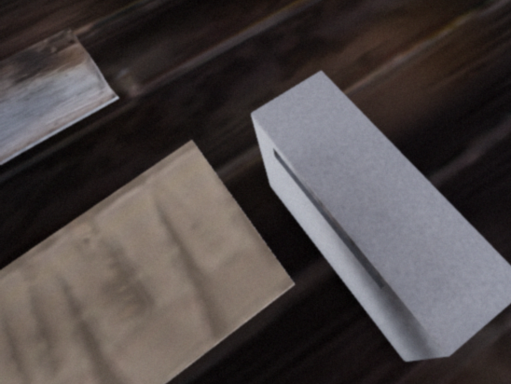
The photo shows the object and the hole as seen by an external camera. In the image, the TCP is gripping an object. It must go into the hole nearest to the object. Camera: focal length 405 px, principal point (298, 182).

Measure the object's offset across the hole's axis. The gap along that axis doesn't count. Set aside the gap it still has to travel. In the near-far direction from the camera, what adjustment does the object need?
Move it farther from the camera.
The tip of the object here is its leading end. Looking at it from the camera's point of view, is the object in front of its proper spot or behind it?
front
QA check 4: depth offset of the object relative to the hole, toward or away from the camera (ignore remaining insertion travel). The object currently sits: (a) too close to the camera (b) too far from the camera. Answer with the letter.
a
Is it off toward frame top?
Yes
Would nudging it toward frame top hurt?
Yes
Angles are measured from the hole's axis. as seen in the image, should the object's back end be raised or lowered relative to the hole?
it should be raised.
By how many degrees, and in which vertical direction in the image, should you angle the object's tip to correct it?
2° down
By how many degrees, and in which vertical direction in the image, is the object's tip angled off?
2° up
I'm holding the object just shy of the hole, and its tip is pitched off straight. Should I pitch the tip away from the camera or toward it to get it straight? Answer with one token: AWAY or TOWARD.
AWAY
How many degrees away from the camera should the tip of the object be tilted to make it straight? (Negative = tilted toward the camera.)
5°
